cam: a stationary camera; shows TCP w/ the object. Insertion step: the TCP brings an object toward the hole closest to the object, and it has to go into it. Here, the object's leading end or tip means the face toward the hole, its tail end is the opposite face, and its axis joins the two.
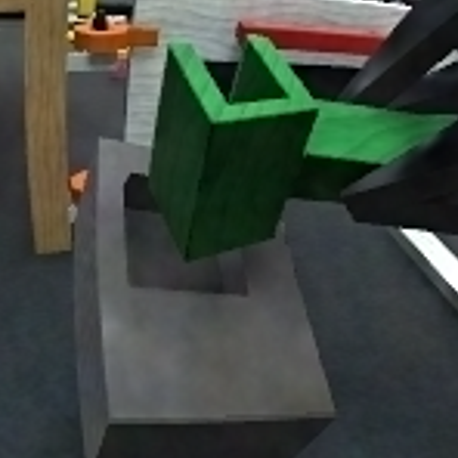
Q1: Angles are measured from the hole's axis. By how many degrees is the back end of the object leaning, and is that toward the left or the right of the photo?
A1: 10.0°, toward the left.

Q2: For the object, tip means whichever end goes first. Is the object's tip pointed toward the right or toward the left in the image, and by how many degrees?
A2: Toward the right, 10.0°

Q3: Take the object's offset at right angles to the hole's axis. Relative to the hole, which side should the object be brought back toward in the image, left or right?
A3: Left

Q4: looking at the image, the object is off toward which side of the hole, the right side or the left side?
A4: the right side

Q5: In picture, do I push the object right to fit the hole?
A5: No

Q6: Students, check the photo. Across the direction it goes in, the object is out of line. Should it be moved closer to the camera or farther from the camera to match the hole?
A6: Closer

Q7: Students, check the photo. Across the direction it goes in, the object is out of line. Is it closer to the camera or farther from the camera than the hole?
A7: Farther

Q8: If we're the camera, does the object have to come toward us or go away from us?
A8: toward us

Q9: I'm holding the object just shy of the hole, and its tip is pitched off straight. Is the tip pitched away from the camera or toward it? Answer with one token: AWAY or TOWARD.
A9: AWAY

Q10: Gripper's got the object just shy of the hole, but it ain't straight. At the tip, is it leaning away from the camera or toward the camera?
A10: Away

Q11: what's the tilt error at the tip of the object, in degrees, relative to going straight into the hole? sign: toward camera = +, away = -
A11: -4.5°

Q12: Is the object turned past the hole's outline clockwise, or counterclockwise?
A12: counterclockwise
